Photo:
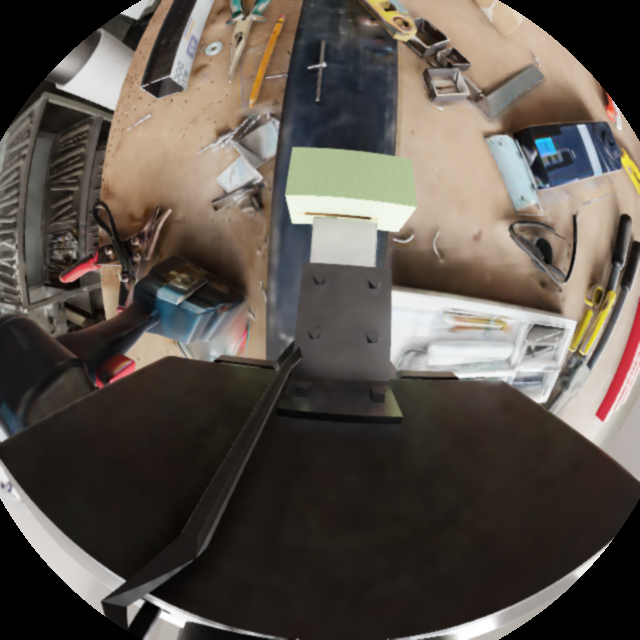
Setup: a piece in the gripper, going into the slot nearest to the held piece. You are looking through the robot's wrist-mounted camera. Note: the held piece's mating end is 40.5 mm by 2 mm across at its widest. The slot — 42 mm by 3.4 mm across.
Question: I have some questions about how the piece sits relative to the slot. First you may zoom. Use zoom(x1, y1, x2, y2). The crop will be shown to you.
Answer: zoom(240, 140, 400, 300)
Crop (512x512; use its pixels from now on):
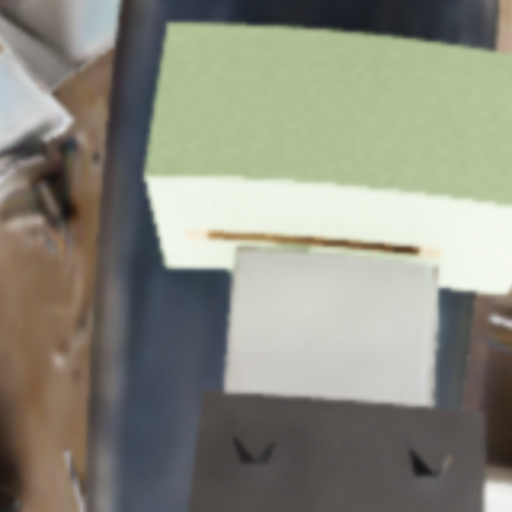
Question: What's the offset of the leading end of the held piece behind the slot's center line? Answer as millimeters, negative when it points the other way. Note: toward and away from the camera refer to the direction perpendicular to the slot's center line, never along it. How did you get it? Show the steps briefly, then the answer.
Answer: Leading end at (337, 251), slot at (314, 241)
Gap along the axis ≈ 1.1 mm
Pushed straight in, it lands at (337, 246)
Its miss has a component of 4.0 px away from the viewer
Scale that way ≈ 2.27 px/mm
Offset = 4.0 / 2.27 = 1.8 mm
Final answer: 1.8
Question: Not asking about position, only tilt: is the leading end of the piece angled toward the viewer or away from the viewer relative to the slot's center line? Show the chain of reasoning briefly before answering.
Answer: Leading end at (337, 251)
20 mm back along its center line: (332, 349)
If it were straight, that would be at (333, 344)
The difference has a component of 6.0 px away from the viewer
At about 1.76 px/mm, that's 6.0 / 1.76 = 3.4 mm
Its tail end leans asin(3.4 / 20) = 10° that way, so its leading end points toward the viewer
Final answer: Toward
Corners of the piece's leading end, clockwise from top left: (235, 244), (439, 258), (437, 261), (235, 247)
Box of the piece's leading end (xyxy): [235, 244, 439, 261]
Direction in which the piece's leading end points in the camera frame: [0.06, -0.99, -0.11]
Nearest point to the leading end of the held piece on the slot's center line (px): (313, 246)
